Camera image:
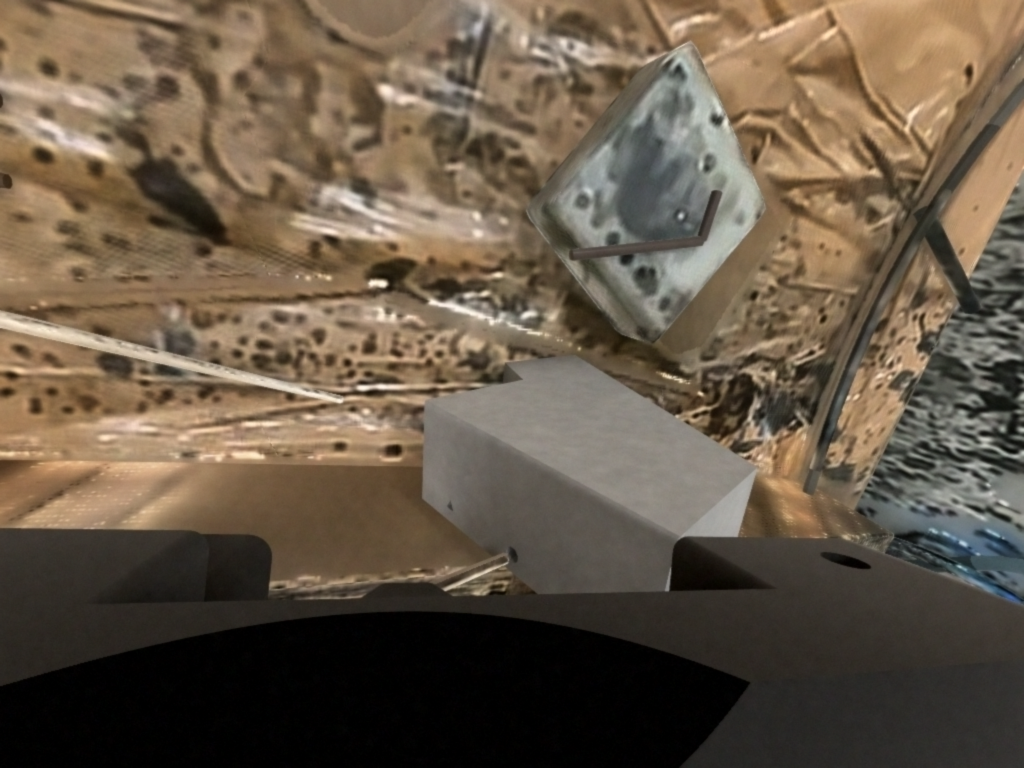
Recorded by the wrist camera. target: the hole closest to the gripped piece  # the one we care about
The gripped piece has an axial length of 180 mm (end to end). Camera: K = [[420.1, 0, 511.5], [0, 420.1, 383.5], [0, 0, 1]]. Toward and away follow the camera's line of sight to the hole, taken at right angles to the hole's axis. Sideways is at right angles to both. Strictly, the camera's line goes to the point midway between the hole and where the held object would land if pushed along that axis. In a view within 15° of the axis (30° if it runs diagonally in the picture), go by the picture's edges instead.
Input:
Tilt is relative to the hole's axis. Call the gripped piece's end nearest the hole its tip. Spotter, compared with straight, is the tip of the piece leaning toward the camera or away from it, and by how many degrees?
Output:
Toward the camera, 9.1°

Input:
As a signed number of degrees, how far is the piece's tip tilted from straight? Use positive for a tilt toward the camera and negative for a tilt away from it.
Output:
+9.1°
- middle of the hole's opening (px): (511, 554)
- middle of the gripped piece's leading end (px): (507, 557)
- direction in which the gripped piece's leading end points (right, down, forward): [0.84, -0.14, 0.53]
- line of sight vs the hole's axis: 54.9°
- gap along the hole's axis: 1.6 mm
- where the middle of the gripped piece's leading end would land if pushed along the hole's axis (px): (511, 555)
